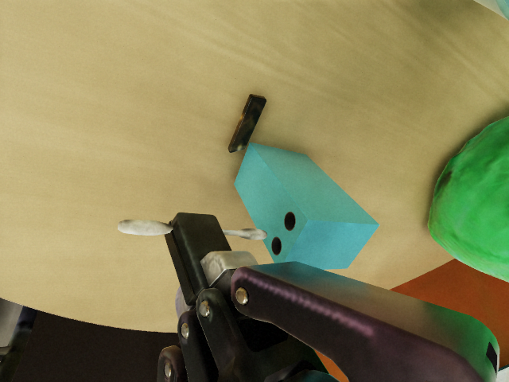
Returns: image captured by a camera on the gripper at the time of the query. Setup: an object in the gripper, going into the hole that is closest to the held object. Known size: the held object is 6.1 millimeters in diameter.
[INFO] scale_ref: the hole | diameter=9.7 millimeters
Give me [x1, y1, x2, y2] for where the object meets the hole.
[210, 200, 310, 300]
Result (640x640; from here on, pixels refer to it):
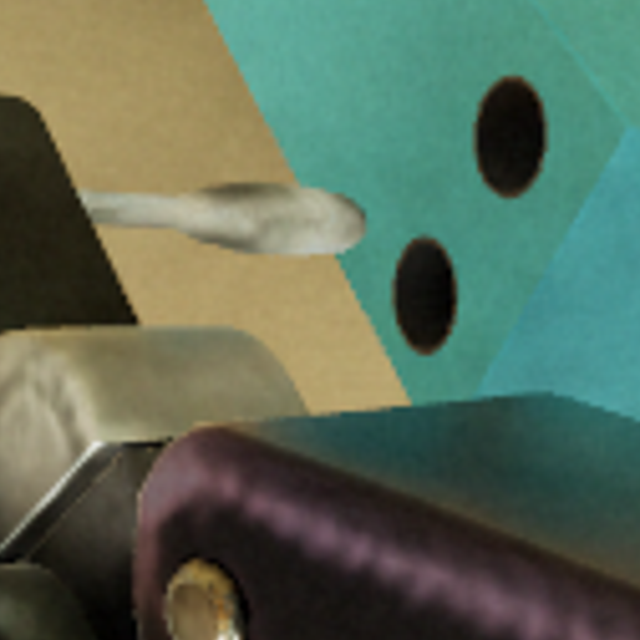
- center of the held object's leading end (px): x=358, y=224
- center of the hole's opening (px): x=424, y=295
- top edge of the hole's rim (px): x=424, y=241
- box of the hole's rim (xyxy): [395, 241, 454, 349]
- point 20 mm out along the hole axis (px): x=231, y=293
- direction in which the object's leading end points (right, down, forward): [0.72, 0.16, 0.68]
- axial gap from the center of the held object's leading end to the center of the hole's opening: 6.2 mm
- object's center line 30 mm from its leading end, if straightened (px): x=52, y=214
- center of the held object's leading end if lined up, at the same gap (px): x=367, y=294
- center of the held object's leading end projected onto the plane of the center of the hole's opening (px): x=414, y=225

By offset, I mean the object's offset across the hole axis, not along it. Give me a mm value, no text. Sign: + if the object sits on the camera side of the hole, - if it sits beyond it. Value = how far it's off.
-1.7

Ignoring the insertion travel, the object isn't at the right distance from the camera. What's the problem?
It's too far from the camera.

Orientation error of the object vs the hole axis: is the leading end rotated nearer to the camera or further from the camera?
further

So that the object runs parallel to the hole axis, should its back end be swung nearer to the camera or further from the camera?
further
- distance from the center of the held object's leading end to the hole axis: 6.5 mm
